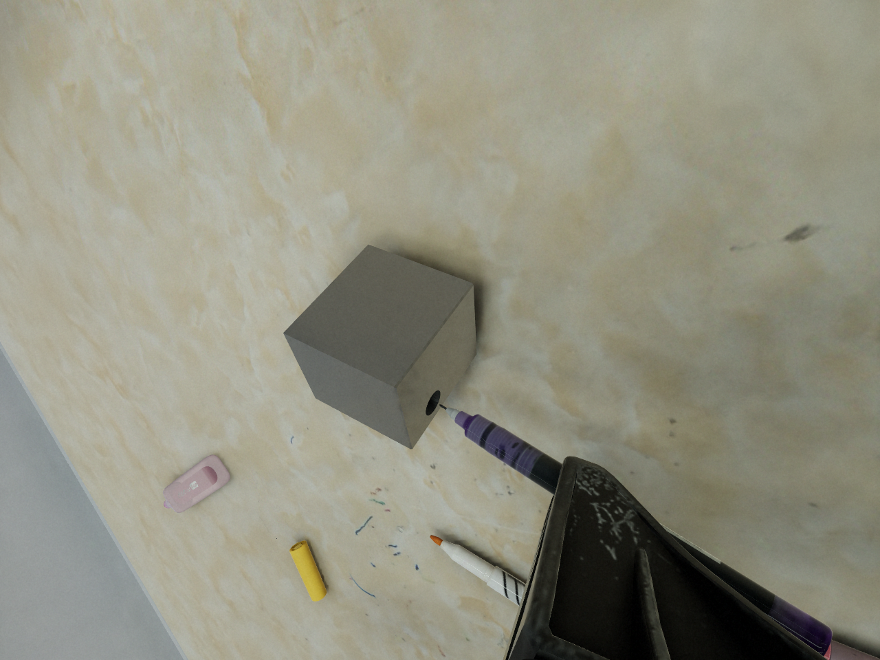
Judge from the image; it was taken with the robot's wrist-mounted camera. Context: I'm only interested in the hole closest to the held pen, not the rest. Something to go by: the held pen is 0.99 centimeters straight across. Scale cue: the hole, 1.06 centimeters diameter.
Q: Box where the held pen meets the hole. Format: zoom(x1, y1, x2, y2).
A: zoom(380, 320, 540, 480)
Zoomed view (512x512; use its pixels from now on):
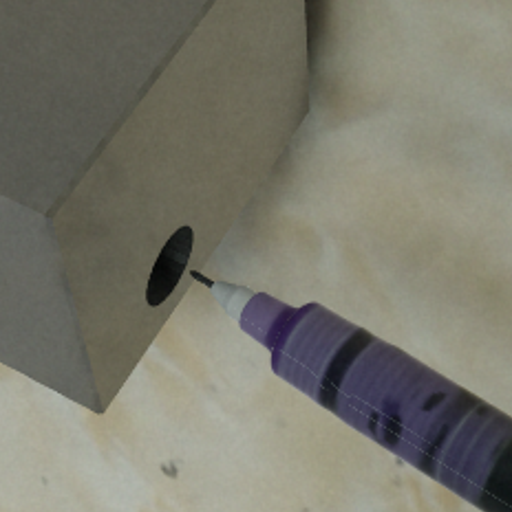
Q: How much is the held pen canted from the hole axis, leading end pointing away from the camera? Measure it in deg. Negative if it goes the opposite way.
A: 6.5
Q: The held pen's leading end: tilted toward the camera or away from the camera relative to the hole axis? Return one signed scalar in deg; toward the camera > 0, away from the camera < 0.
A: -6.5
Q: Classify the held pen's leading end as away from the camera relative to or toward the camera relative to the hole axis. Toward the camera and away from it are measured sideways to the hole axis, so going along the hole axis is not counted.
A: toward
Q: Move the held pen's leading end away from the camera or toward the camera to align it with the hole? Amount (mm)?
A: 8 mm away
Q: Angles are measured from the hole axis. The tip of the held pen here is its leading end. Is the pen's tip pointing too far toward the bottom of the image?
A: No
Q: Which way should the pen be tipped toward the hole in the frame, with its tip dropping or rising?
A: dropping
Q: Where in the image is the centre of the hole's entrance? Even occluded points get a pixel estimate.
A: (170, 266)
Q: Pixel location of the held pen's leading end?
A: (190, 271)
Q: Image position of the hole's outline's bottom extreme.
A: (150, 306)
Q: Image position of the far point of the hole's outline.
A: (183, 272)
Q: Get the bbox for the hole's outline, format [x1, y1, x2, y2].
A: [146, 225, 193, 306]
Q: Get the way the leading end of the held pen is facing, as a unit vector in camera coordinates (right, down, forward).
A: [-0.77, -0.41, 0.49]
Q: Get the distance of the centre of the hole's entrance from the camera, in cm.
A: 20.5 cm
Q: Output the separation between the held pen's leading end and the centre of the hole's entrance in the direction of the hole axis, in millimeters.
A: 6
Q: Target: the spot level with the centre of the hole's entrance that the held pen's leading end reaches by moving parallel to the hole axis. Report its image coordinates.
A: (149, 251)
